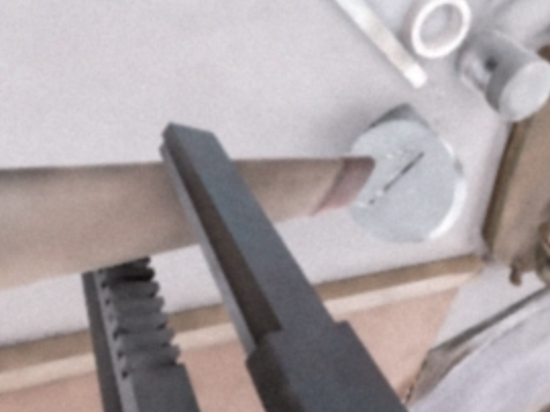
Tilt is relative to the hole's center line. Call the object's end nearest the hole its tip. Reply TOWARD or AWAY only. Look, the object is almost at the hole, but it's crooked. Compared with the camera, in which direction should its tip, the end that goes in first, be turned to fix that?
AWAY

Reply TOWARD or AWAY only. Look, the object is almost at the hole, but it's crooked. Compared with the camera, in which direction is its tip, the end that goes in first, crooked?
TOWARD

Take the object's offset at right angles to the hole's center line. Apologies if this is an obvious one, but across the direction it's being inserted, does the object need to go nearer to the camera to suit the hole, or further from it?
further

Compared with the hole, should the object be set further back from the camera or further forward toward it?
Further back

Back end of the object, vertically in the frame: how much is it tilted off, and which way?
9°, down

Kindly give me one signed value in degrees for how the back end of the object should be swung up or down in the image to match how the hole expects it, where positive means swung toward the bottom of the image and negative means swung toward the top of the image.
-9°

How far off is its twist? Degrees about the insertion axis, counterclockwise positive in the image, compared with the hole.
+8

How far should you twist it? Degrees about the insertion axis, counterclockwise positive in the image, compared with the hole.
-8

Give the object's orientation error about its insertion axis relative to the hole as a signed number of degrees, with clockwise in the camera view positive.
-8°
